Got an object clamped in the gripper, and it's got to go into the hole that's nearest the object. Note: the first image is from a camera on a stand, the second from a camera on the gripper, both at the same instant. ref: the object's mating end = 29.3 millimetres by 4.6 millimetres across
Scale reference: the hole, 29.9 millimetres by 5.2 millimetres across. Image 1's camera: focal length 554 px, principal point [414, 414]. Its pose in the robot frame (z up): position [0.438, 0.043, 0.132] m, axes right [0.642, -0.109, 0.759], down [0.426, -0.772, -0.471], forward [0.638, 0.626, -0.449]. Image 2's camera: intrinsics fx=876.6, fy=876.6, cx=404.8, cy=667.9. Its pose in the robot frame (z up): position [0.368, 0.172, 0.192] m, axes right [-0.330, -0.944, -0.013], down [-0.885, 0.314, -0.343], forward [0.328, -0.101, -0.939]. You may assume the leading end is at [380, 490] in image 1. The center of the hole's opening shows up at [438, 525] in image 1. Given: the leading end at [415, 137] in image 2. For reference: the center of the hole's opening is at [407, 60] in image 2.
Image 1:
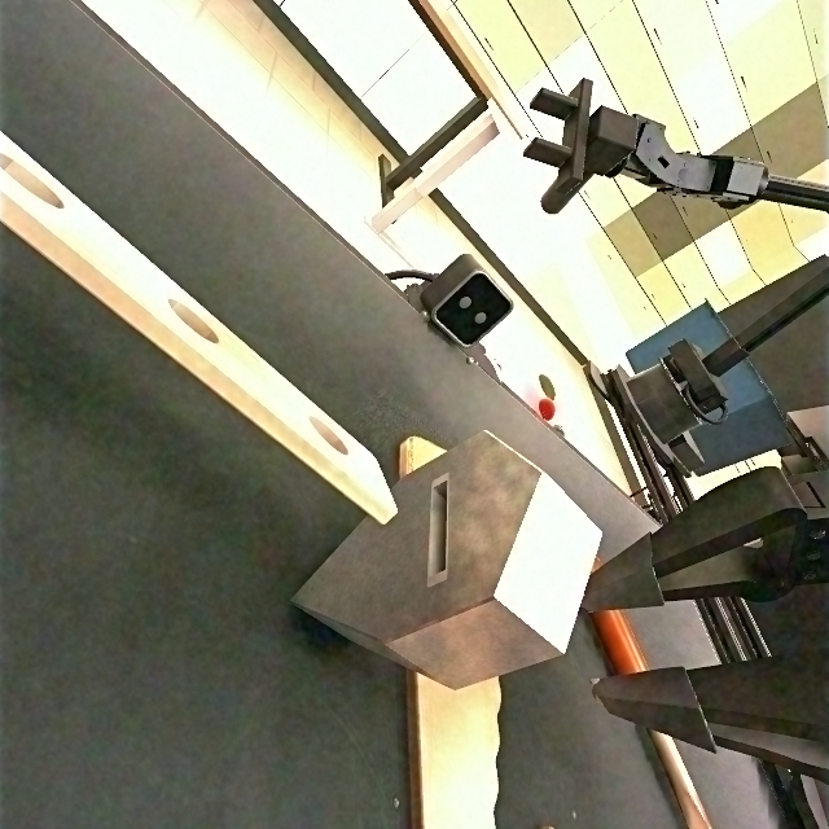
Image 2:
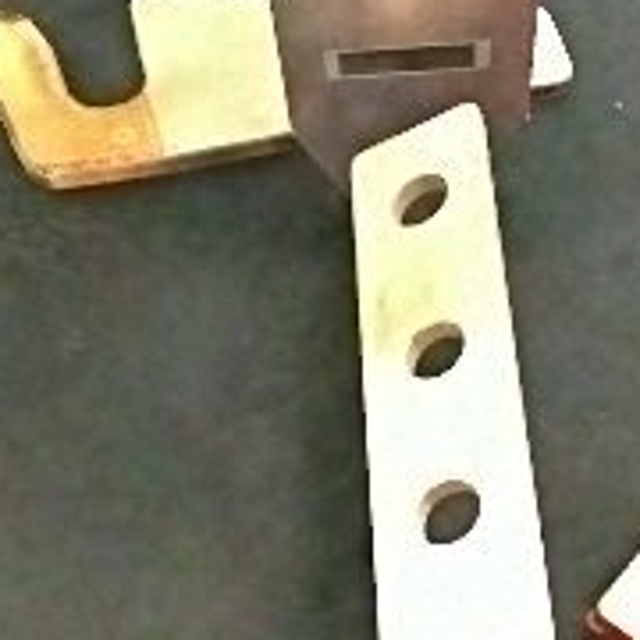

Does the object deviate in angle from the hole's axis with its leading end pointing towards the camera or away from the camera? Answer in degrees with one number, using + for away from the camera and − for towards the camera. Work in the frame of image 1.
+0.8

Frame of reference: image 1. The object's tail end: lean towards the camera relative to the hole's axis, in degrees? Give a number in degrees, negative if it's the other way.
+0.8

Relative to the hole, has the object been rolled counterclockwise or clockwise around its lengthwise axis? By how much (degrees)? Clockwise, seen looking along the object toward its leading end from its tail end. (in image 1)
23.3° counterclockwise
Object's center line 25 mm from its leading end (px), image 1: [306, 428]
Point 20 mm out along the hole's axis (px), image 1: [387, 481]
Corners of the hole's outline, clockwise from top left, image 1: [433, 487], [447, 479], [445, 569], [428, 577]
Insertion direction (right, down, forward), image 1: [0.65, 0.62, 0.44]
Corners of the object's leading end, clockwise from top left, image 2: [350, 157], [473, 97], [481, 116], [360, 173]
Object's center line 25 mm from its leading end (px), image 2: [424, 226]
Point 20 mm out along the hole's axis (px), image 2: [413, 127]
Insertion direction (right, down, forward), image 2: [-0.06, -0.94, 0.34]
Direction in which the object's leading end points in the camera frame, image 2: [-0.07, -0.93, 0.35]
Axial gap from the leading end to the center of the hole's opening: 19 mm
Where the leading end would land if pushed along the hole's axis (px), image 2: [409, 74]
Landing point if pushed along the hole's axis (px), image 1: [429, 530]
